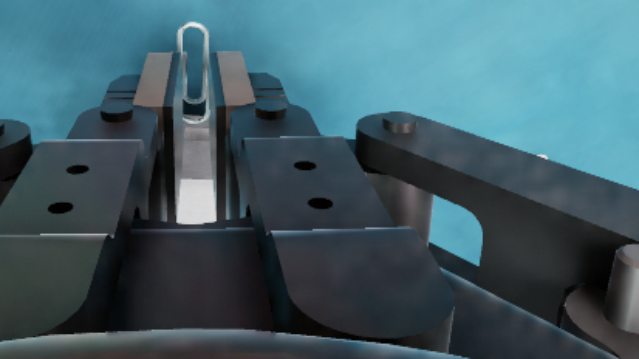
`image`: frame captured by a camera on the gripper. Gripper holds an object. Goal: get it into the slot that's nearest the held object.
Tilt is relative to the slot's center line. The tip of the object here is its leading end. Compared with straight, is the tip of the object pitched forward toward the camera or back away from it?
The tip is pitched forward toward the camera.
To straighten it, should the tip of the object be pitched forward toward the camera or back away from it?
The tip should be pitched back away from the camera.
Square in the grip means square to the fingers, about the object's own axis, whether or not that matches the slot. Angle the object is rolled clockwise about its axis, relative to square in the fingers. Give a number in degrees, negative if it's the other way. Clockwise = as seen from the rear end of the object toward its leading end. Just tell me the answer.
6
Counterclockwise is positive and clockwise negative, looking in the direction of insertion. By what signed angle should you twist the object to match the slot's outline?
+14°
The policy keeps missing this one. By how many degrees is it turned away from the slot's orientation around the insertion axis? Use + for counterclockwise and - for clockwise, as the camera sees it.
-14°
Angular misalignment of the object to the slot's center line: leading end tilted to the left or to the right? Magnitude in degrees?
13° right
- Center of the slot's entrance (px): [205, 134]
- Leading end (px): [192, 122]
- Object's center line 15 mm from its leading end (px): [194, 72]
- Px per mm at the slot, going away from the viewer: 3.3
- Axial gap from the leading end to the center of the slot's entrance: 3 mm
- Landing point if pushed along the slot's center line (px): [189, 130]
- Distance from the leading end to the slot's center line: 4 mm
